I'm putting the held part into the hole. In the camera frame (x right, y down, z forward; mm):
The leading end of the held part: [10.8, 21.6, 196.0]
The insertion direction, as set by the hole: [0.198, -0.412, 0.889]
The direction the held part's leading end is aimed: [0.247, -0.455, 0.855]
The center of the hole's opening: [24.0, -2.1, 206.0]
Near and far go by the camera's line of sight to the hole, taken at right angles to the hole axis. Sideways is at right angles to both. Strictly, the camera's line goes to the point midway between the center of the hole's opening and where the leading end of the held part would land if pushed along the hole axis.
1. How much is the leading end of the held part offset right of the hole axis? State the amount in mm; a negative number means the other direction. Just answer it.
-5.7

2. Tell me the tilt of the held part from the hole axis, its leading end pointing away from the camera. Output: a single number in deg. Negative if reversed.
-4

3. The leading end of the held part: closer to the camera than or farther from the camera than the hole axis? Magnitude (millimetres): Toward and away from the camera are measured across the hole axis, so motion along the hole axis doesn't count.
18.7 mm farther

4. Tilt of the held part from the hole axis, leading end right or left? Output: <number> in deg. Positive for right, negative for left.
2
